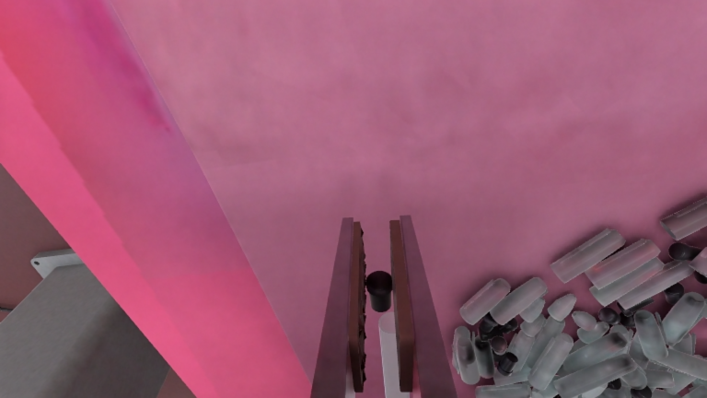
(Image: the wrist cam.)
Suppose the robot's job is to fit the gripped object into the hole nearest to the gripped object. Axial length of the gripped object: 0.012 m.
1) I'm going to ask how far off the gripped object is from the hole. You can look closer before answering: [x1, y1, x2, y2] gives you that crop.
[330, 250, 430, 350]
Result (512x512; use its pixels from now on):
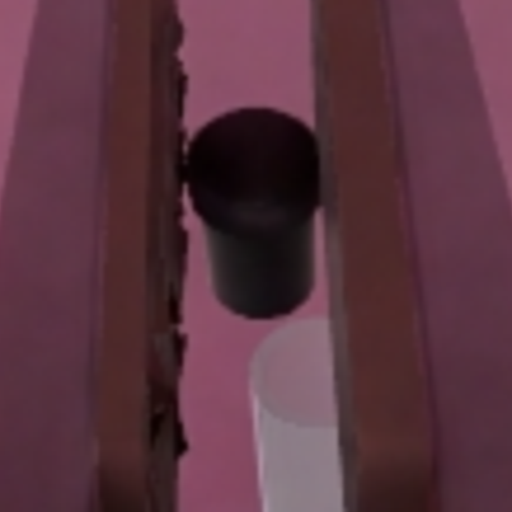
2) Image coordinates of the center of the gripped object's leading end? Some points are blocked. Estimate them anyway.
(262, 275)
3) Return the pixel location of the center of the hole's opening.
(320, 371)
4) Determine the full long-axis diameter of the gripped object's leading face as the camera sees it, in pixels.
109
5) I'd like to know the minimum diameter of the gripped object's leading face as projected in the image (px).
86
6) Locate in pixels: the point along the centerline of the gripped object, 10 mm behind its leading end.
(254, 169)
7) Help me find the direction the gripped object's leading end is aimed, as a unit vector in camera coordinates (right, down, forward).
[0.09, 0.81, 0.57]
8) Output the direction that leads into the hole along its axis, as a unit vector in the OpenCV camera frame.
[0.10, 0.85, 0.51]
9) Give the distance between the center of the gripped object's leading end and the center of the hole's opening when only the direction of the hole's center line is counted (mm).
9.1
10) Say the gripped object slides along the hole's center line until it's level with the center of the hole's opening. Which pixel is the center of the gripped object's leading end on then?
(271, 372)
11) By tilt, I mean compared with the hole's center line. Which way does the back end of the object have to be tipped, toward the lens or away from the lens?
Away from the lens
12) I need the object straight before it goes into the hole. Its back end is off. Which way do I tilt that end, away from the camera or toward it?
Away from the camera.
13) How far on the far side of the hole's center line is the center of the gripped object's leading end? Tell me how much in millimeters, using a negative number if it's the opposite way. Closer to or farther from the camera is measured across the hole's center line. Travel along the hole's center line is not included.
+0.2
